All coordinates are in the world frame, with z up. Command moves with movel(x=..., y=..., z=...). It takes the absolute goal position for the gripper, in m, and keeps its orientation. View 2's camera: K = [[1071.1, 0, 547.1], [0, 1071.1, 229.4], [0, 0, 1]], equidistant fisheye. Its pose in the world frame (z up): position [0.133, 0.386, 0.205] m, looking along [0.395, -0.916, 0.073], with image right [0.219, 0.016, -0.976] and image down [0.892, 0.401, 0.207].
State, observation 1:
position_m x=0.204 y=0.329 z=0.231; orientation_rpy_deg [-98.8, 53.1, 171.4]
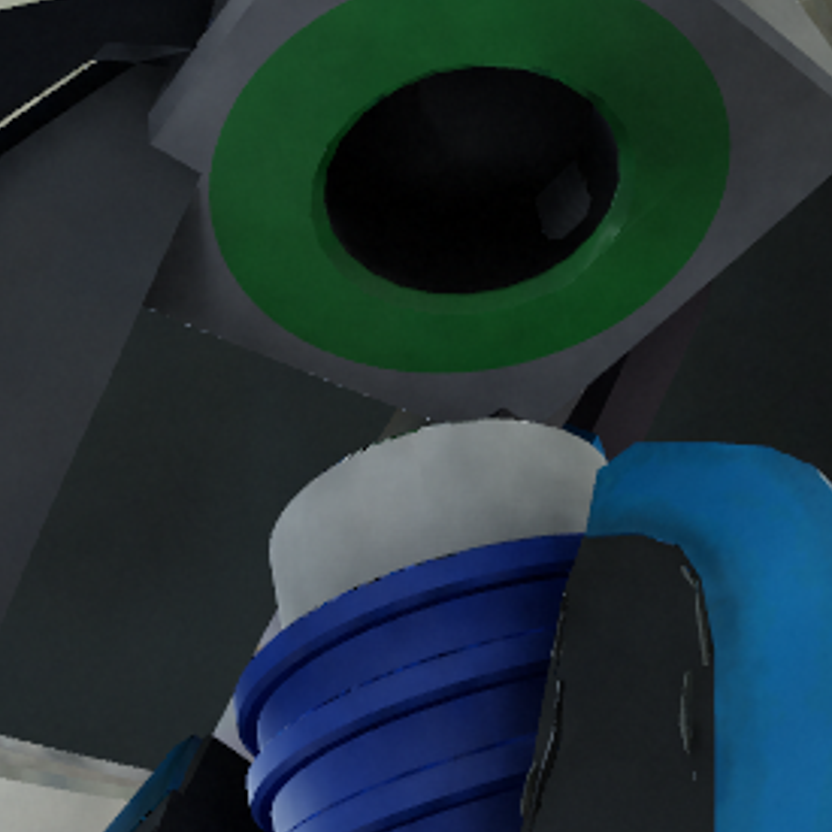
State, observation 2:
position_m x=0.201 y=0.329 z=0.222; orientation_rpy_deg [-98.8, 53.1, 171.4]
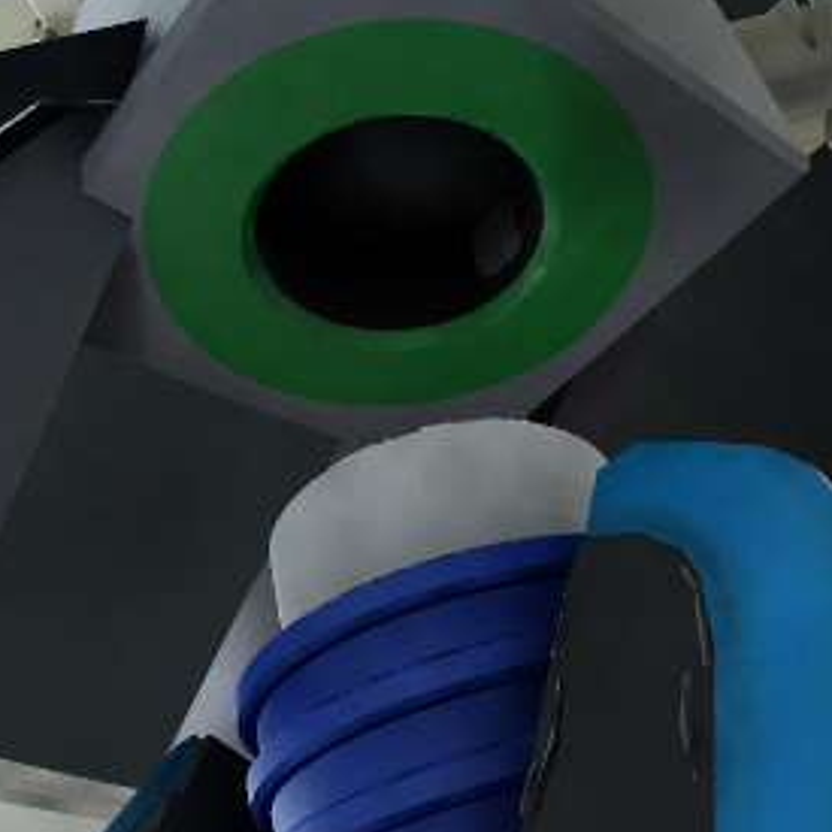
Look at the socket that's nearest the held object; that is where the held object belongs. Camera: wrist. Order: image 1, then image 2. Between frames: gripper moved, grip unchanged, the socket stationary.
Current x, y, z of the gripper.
x=0.201 y=0.329 z=0.222
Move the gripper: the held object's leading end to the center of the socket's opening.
movel(x=0.187, y=0.296, z=0.225)
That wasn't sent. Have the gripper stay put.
movel(x=0.201, y=0.329, z=0.222)
